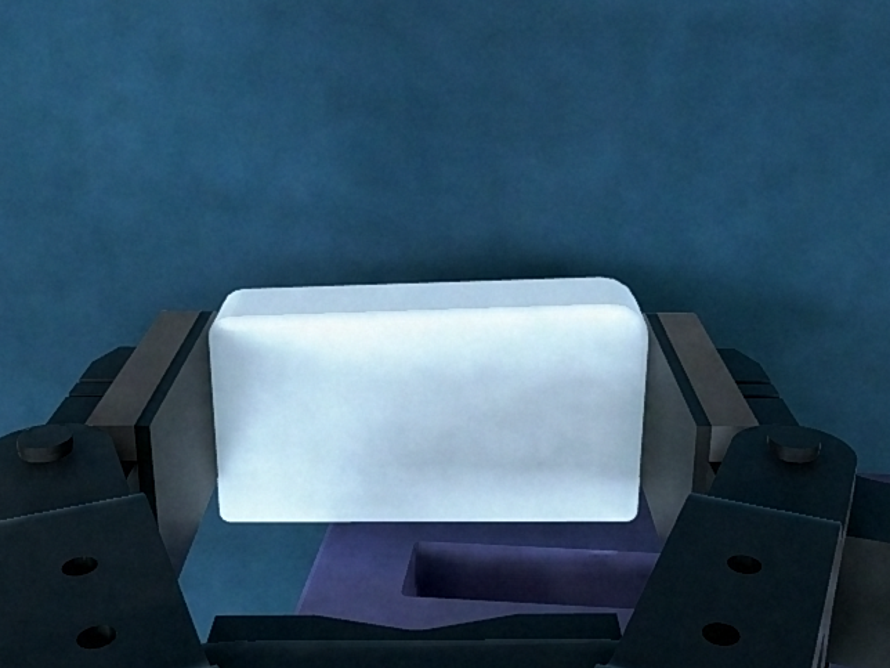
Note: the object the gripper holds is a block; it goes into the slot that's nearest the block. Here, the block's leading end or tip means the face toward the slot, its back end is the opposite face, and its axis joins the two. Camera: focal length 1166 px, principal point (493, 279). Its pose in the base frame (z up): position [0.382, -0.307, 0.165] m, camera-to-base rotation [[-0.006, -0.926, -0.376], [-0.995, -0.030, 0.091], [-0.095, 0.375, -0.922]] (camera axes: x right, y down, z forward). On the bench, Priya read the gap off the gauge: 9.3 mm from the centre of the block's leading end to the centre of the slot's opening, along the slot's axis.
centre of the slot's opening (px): (611, 578)
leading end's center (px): (430, 501)
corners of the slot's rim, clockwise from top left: (414, 540), (814, 561), (830, 620), (399, 596)
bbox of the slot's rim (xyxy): [399, 540, 830, 620]
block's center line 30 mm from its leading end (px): (430, 298)
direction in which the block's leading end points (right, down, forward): [-0.02, 0.94, 0.33]
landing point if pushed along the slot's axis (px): (432, 557)
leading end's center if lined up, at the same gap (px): (613, 521)
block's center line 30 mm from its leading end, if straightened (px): (424, 302)
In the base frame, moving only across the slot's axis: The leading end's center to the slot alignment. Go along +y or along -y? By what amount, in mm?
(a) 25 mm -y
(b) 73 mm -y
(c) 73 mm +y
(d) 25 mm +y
a
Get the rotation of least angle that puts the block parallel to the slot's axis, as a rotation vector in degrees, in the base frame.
[0, -3, 1]
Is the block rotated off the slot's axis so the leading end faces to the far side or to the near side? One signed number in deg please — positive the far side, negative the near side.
-3
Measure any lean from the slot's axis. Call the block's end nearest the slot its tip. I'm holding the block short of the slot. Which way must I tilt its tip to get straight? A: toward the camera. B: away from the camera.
B
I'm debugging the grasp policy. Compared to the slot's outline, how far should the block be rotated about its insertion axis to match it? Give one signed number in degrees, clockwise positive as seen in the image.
7°
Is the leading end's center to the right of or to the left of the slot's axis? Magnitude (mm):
left, 25 mm
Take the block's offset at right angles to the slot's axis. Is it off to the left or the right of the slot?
left
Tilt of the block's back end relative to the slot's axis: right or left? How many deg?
right, 1 deg
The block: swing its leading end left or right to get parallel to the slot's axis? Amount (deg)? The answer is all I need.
right, 1 deg
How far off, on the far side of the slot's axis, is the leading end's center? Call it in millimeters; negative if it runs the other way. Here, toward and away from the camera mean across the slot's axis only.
+4
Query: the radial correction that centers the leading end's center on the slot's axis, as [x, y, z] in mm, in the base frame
[0.0, -25.3, 2.6]
